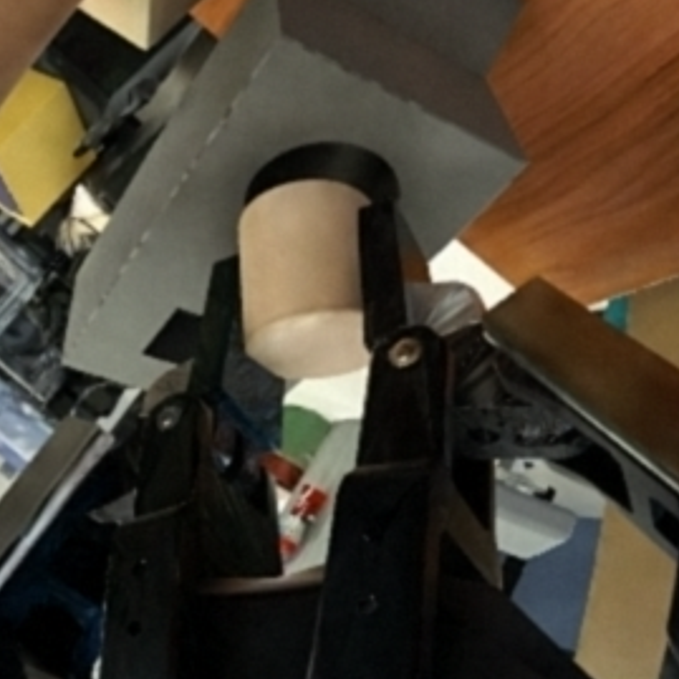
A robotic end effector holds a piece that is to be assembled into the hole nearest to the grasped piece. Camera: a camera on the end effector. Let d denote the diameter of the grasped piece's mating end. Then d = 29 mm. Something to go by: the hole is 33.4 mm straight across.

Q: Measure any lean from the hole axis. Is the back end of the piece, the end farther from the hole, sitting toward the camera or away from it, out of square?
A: Away from it
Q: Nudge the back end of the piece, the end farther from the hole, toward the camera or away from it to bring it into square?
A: Toward the camera
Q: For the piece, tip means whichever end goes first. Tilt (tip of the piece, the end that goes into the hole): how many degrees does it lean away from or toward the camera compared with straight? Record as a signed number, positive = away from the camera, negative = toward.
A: -8°
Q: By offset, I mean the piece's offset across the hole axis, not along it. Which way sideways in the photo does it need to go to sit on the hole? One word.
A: right
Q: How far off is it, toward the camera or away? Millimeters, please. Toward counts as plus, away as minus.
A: -2.3 mm
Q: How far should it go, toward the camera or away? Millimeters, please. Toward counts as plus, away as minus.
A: +2.3 mm
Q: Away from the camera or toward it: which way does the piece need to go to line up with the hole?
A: toward
